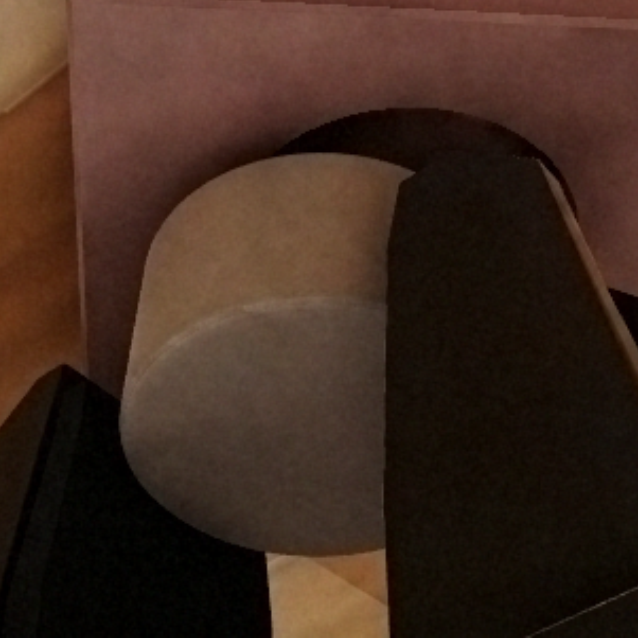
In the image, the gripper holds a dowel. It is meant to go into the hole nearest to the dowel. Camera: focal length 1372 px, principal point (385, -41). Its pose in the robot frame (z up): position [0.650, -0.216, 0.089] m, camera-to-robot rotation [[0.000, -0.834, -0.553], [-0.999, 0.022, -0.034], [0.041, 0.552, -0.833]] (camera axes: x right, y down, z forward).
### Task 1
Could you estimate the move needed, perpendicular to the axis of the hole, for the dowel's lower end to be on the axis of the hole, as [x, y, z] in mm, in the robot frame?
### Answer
[0.5, -6.4, 0.0]
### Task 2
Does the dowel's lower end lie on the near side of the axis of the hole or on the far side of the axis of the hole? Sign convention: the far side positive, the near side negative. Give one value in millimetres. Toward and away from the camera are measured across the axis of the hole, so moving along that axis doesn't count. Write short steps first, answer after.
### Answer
Leading end at (322, 282), hole at (404, 243)
Gap along the axis ≈ 3.4 mm
Pushed straight in, it lands at (322, 250)
Its miss has a component of 3.6 px to the far side
Scale that way ≈ 9.11 px/mm
Offset = 3.6 / 9.11 = 0.4 mm
Final answer: 0.4
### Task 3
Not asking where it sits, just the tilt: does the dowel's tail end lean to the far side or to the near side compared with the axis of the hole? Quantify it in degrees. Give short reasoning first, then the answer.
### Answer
If it were straight, the dowel would be seen about 47° from end-on
It's seen about 46° from end-on
Its tail end leans 47 - 46 = 1° to the near side, so its leading end points to the far side
Final answer: Near side, 1°
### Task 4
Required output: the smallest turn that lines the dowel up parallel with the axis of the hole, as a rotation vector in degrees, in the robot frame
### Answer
[1, -1, 0]
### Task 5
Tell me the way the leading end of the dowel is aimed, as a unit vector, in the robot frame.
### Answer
[-0.01, -0.02, -1.00]
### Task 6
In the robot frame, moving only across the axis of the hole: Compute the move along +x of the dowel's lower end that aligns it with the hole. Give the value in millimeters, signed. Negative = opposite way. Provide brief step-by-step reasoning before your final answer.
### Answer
Move right ≈ 6.5 mm, along [0.02, -1.00, 0.00]
Move to the far side ≈ -0.4 mm, along [-1.00, -0.02, 0.00]
x: 6.5 × 0.02 + -0.4 × -1.0 = 0.5 mm
Final answer: 0.5
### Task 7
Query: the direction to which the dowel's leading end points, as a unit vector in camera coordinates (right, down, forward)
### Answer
[-0.02, -0.54, 0.84]
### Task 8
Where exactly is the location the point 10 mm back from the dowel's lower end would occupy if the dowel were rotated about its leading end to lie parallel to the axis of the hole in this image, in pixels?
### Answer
(322, 388)
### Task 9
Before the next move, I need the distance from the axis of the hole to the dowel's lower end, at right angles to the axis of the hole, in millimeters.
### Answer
6.5 mm
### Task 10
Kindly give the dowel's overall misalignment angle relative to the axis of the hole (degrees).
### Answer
1°
